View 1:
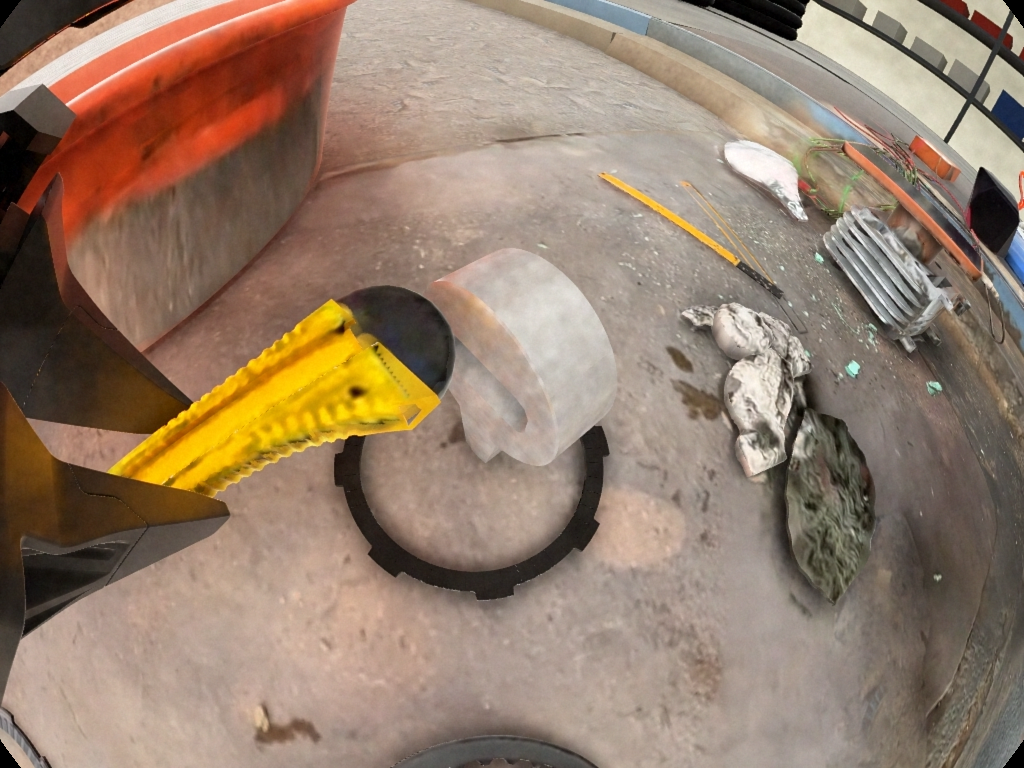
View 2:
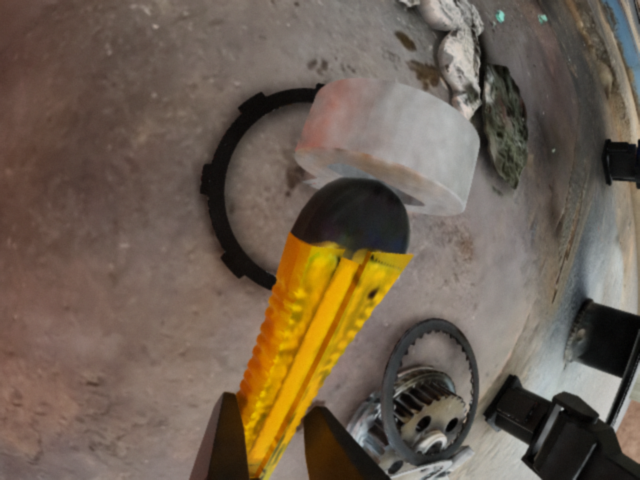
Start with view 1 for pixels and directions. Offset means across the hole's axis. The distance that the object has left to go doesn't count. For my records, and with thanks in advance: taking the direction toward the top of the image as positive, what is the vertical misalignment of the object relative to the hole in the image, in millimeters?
+21.7 mm

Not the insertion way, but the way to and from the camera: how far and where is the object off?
11.4 mm too close to the camera

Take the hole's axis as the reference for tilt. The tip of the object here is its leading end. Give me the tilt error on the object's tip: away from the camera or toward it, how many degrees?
Toward the camera, 6°

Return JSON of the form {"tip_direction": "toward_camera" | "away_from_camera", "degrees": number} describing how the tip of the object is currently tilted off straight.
{"tip_direction": "toward_camera", "degrees": 6}
